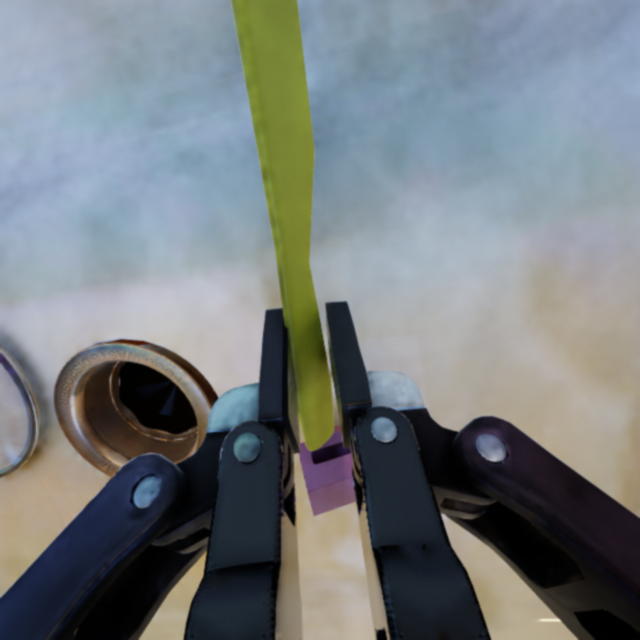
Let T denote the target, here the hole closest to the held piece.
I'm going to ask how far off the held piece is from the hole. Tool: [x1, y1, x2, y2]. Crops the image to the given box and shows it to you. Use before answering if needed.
[200, 300, 410, 510]
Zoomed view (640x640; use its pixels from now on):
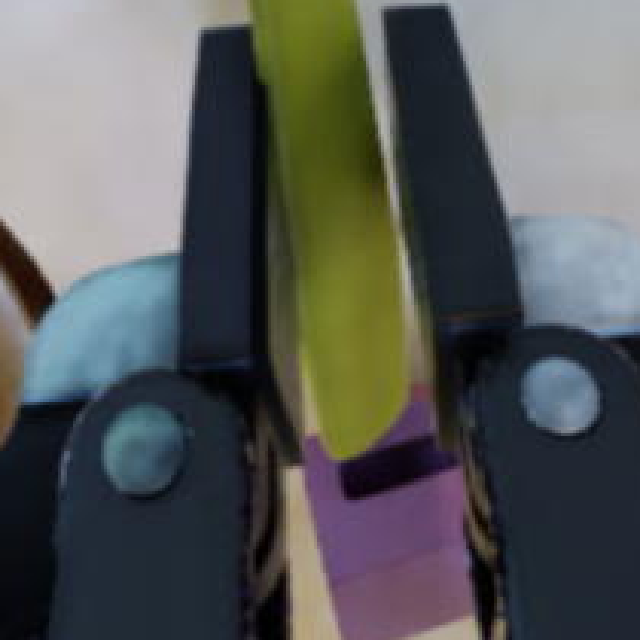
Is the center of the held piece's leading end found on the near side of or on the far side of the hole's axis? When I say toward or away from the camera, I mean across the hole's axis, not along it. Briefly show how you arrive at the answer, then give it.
Leading end at (369, 435), hole at (401, 463)
Gap along the axis ≈ 16.8 mm
Pushed straight in, it lands at (379, 495)
Its miss has a component of 28.0 px to the near side
Scale that way ≈ 6.58 px/mm
Offset = 28.0 / 6.58 = 4.3 mm
=> near side
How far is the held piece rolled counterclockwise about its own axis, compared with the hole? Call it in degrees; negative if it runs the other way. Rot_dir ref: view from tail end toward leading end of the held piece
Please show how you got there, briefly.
Across its leading end, its midline runs from (338, 463) to (399, 408)
Matched to the hole, that would run from (329, 447) to (409, 423)
So it's rolled about 28° counterclockwise
=> +28
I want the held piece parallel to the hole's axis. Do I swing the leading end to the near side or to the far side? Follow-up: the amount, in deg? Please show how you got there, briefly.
If it were straight, the held piece would be seen about 30° from end-on
It's seen about 33° from end-on
Its tail end leans 33 - 30 = 3° to the far side, so its leading end points to the near side
=> far side, 3 degrees
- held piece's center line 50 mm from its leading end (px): (328, 153)
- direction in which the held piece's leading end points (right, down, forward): [0.09, 0.82, 0.56]
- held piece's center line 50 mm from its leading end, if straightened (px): (327, 174)
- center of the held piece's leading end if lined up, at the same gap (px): (393, 402)
